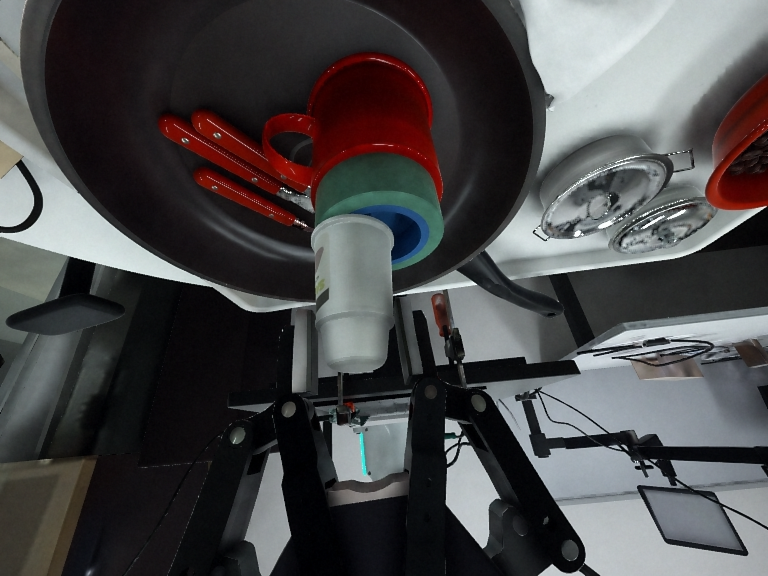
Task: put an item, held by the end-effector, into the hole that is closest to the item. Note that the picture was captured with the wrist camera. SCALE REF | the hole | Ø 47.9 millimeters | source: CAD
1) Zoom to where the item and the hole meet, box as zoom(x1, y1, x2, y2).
zoom(240, 130, 500, 390)
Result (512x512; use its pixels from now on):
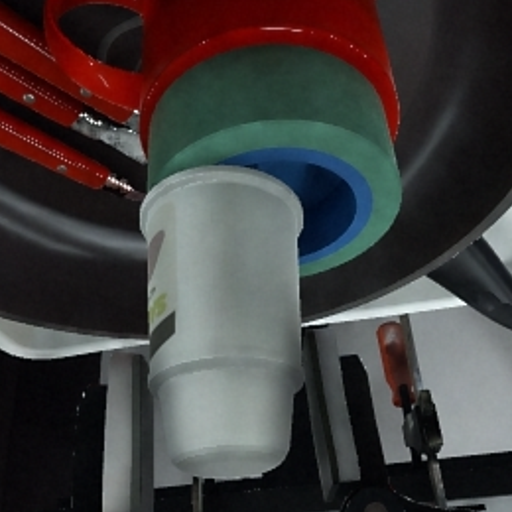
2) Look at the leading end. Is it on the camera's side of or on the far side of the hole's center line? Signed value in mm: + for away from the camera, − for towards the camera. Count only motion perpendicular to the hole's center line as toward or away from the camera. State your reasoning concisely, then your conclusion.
Leading end at x=222, y=219, hole at x=276, y=217
Gap along the axis ≈ 1.1 mm
Pushed straight in, it lands at x=222, y=216
Its miss has a component of 4.3 px towards the camera
Scale that way ≈ 2.09 px/mm
Offset = 4.3 / 2.09 = 2.1 mm
Answer: -2.1
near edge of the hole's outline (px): x=275, y=160
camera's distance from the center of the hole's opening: 16.8 cm
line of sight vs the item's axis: 53°
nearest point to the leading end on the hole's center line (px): x=276, y=220
